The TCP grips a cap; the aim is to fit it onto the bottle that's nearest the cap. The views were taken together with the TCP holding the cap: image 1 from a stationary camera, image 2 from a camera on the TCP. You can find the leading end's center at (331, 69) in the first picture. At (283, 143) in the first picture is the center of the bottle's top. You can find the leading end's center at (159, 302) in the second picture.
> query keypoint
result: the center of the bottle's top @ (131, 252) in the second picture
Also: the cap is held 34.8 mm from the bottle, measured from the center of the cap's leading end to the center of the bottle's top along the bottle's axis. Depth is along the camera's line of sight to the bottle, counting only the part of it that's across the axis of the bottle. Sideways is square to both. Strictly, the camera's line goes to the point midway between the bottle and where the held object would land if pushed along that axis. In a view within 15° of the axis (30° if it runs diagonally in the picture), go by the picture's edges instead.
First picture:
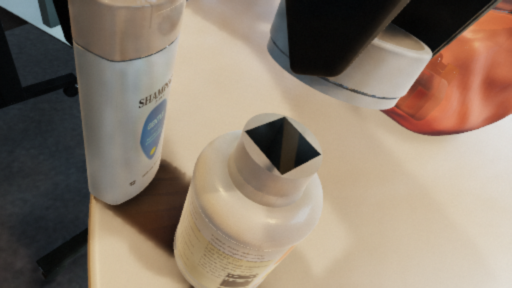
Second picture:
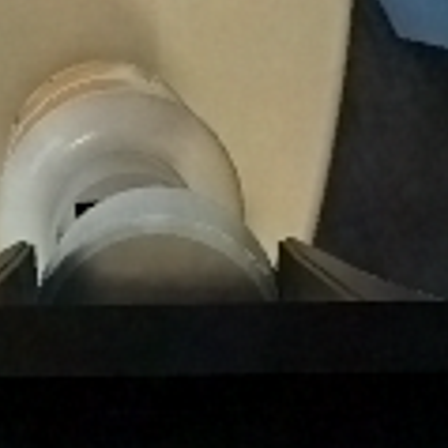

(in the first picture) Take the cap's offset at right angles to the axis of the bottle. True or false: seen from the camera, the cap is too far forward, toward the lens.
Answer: True
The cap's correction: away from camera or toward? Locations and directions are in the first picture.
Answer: Away from the camera.
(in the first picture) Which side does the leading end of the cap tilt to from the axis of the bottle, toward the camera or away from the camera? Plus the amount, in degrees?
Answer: toward, 9.5 degrees
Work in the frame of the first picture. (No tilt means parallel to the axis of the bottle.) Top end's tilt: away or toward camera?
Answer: away
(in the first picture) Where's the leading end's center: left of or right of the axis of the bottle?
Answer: right
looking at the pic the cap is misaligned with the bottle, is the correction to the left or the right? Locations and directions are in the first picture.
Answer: to the left
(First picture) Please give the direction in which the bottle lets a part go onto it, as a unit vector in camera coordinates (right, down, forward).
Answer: [-0.31, 0.64, 0.70]
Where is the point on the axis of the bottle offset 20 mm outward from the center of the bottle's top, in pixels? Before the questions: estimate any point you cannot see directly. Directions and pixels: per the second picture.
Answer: (141, 287)
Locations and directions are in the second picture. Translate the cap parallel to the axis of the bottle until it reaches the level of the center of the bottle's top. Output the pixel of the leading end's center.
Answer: (139, 240)
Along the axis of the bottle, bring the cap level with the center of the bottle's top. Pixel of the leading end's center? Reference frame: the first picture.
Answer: (284, 149)
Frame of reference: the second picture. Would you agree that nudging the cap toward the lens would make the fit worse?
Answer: Yes
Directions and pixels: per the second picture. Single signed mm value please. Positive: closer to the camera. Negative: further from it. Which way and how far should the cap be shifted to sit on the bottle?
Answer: -1.7
